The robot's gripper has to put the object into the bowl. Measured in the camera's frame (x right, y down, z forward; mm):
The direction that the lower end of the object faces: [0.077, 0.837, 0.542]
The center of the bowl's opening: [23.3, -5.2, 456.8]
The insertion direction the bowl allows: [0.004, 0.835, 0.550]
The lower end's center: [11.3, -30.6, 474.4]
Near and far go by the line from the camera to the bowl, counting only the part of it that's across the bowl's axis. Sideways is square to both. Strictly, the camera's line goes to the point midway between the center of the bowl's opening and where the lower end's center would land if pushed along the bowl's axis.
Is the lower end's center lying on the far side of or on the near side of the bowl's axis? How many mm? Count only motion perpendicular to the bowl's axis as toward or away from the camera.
Far side, 28.1 mm
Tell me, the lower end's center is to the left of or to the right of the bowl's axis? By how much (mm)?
Left, 13.2 mm
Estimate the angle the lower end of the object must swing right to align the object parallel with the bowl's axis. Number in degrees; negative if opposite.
-4.2
